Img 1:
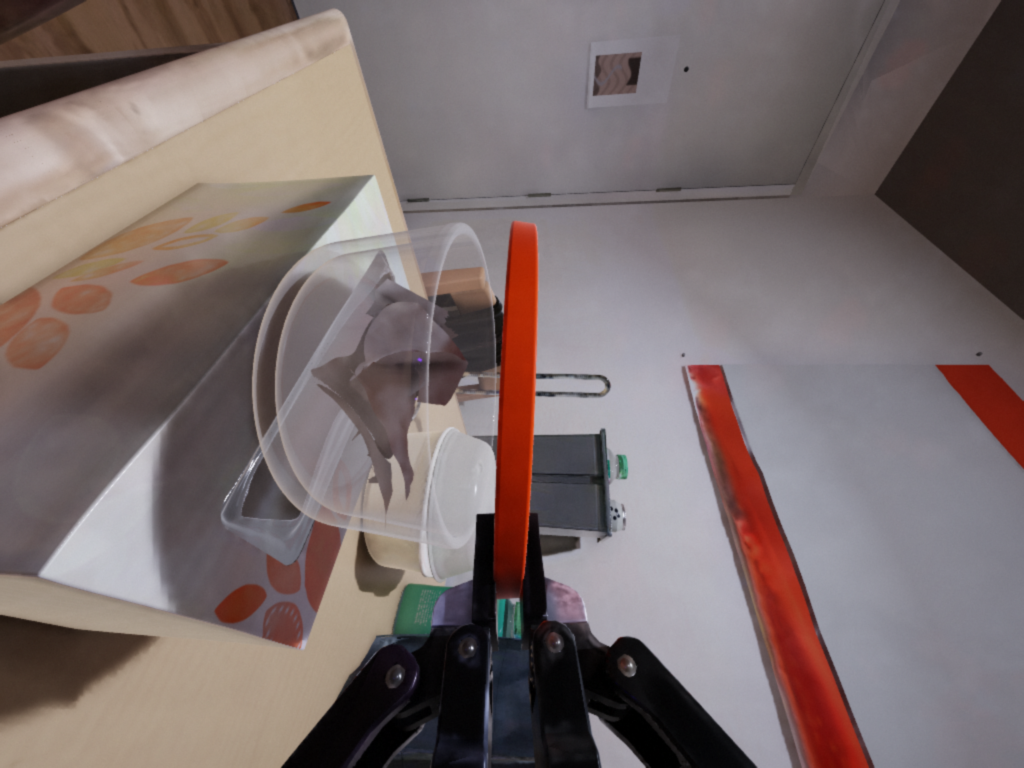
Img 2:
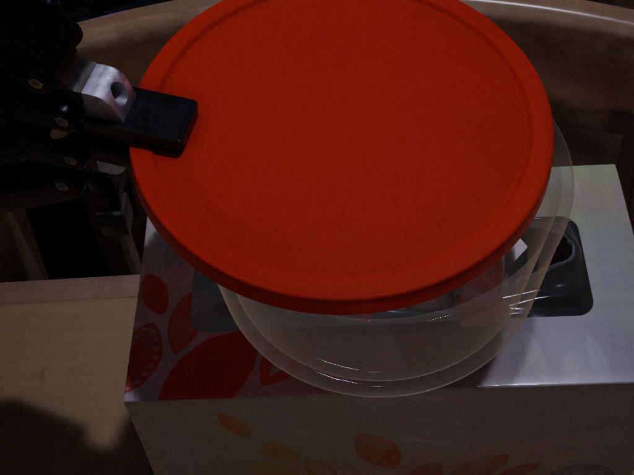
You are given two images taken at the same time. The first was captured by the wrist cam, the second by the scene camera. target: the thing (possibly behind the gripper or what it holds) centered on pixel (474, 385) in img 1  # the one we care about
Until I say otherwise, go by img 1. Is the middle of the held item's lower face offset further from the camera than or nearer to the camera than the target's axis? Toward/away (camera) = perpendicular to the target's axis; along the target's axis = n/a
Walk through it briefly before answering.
Img 1: leading end at [505, 404], target at [474, 385]
Img 2: leading end at [340, 132], target at [376, 166]
Let g be the gap along the axis, d the offset away from img 1's camera, and s the offset downward in img 1
s ≈ 8.9 mm
In img 1 it looks 14.4 mm out along the axis: 0.98 g + 0.2 d = 14.4
In img 2 it looks 12.9 mm out along the axis: 0.68 g - 0.55 d - 0.49 s = 12.9
Solving: g = 16.8 mm, d = -10.6 mm
Final answer: nearer

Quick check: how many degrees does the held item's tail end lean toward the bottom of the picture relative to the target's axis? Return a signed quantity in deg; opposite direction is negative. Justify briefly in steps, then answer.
Leading end at [505, 404]
10 mm back along its center line: [526, 405]
If it were straight, that would be at [526, 405]
The difference has a component of 0.5 px toward the bottom of the picture
At about 2.14 px/mm, that's 0.5 / 2.14 = 0.2 mm
Its tail end leans asin(0.2 / 10) = 1° that way, so its leading end points toward the top of the picture
Final answer: 1

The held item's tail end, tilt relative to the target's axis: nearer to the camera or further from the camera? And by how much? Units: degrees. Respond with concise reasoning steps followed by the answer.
If it were straight, the held item would be seen about 83° from end-on
It's seen about 89° from end-on
Its tail end leans 89 - 83 = 6° further from the camera, so its leading end points nearer to the camera
Final answer: further, 6 degrees

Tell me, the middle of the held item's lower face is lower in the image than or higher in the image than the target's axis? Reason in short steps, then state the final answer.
Leading end at [505, 404], target at [474, 385]
Gap along the axis ≈ 16.9 mm
Pushed straight on, it lands at [470, 403]
Its miss has a component of 18.3 px toward the bottom of the picture
Scale that way ≈ 2.05 px/mm
Offset = 18.3 / 2.05 = 8.9 mm
Final answer: lower
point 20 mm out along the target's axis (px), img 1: [514, 386]
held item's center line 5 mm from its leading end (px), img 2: [340, 124]
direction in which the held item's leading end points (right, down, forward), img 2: [0.01, 0.55, 0.83]
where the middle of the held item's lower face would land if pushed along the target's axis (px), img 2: [341, 163]

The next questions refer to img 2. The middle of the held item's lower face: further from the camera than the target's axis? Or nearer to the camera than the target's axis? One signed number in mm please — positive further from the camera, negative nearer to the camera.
2.3

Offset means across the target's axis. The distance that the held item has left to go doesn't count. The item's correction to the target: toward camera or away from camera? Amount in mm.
Toward camera, 2.3 mm.
